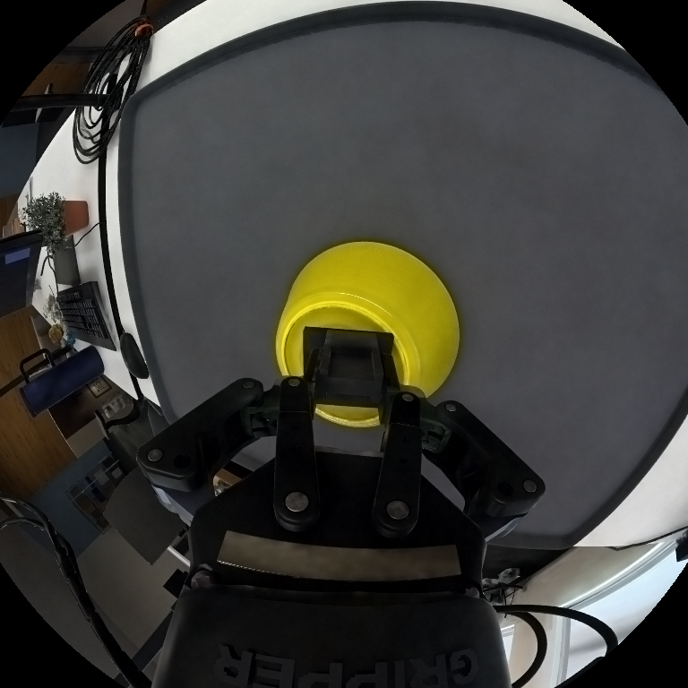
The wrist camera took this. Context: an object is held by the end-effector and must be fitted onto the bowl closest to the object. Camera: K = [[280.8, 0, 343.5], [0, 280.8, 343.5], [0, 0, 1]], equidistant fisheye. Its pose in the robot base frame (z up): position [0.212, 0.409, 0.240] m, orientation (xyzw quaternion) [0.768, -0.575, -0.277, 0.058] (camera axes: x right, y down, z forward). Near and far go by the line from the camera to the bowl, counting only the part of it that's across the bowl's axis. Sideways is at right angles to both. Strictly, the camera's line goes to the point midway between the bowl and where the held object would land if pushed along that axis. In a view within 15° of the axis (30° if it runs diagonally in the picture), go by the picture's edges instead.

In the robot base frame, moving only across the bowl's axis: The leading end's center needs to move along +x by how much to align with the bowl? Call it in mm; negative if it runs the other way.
-11

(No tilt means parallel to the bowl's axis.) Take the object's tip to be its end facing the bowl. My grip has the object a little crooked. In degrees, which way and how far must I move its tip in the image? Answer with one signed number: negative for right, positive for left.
-16°

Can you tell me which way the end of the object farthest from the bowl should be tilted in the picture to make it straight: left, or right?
Left

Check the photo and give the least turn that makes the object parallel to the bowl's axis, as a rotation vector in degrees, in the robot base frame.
[-19, -5, 0]

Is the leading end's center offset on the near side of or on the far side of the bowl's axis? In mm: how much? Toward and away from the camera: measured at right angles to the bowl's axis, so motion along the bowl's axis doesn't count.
near side, 13 mm

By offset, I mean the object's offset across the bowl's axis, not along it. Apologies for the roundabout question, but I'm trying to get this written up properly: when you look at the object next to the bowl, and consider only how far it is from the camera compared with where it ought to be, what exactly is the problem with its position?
It's too close to the camera

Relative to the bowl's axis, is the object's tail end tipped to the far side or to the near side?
near side

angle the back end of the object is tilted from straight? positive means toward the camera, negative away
+11°

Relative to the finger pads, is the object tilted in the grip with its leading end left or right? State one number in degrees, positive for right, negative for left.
-1

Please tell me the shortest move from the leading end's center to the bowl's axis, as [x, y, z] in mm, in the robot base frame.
[-11.2, 7.8, 0.0]

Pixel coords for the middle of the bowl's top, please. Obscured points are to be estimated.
(340, 367)

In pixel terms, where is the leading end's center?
(345, 369)

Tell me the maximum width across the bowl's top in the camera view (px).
152 px

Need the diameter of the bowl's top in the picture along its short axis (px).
124 px

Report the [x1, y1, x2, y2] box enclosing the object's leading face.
[304, 326, 392, 406]

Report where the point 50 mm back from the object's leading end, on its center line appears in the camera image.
(343, 415)

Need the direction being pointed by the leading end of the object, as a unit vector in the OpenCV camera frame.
[0.02, -0.42, 0.91]

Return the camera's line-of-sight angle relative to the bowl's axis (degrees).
37°

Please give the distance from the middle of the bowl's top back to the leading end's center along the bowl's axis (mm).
16 mm

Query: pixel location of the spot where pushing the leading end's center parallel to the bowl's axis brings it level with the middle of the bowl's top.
(352, 359)
